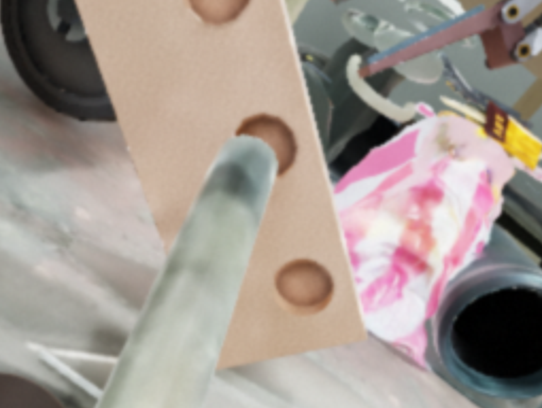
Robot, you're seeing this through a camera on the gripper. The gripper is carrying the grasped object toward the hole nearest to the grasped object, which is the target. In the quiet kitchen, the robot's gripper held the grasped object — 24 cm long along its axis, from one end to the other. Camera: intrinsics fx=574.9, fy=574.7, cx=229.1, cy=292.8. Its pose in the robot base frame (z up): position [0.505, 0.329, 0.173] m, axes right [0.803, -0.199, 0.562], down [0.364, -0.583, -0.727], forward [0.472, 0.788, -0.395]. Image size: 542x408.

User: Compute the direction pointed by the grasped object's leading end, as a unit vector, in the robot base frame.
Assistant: [0.27, 0.88, 0.40]

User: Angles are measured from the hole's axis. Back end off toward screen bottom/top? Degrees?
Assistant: Toward screen bottom, 24°

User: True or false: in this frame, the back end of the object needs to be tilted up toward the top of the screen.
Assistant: True

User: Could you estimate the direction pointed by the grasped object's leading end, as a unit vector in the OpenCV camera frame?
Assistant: [0.26, -0.71, 0.66]

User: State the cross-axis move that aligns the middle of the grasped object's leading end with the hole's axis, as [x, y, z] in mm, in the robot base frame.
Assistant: [1.5, -0.7, 2.3]

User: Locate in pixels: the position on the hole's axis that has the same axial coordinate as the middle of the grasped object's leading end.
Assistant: (254, 159)

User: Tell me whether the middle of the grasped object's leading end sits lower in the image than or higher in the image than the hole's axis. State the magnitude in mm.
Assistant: 1 mm lower

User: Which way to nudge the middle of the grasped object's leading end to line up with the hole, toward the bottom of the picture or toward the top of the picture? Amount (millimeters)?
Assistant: 1 mm up

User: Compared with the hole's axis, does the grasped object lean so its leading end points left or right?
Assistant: right

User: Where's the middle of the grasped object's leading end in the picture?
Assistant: (248, 160)

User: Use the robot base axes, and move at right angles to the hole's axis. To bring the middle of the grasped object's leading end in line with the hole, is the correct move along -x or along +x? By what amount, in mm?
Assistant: 2 mm +x

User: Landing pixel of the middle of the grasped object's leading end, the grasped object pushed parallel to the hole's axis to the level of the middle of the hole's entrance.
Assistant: (257, 150)

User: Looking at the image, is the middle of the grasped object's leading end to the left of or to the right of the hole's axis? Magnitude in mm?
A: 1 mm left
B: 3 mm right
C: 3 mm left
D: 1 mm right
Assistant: C

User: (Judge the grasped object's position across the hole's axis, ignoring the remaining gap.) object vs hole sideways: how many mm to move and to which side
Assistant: 3 mm, right

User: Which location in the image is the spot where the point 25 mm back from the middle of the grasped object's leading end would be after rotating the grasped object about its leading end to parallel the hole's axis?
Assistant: (239, 170)

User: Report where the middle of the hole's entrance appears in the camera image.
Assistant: (262, 148)
